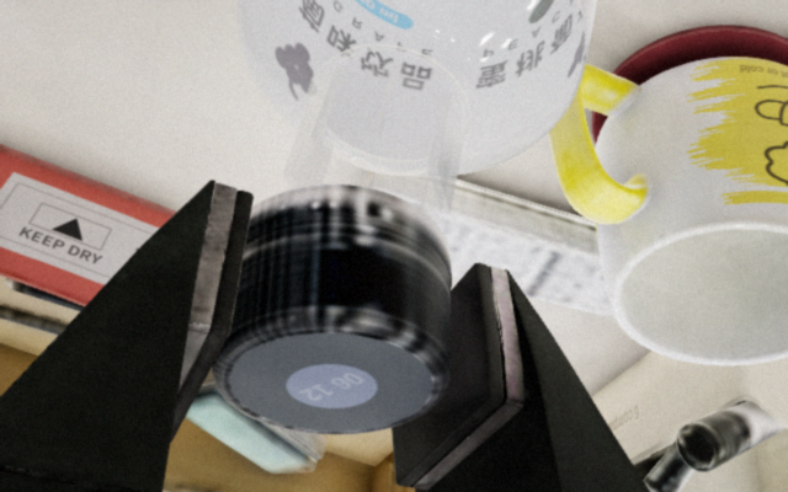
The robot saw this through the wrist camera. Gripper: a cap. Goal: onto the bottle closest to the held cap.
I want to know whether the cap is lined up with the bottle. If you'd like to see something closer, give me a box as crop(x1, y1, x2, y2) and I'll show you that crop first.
crop(80, 52, 520, 492)
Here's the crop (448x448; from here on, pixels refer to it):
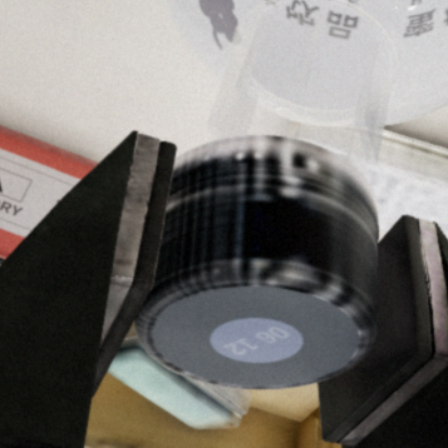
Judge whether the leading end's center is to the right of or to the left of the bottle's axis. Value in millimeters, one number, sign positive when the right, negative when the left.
-1.5
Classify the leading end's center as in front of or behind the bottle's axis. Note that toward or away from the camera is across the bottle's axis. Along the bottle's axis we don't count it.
in front
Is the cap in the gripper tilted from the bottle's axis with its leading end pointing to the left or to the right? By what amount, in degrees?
10 deg left
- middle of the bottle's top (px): (291, 145)
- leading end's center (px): (262, 210)
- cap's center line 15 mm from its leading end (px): (257, 304)
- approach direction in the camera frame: [0.17, -0.76, 0.63]
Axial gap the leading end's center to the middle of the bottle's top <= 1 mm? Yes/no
no
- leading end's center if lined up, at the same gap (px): (270, 220)
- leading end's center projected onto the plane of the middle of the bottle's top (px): (283, 136)
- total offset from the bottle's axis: 2.1 mm
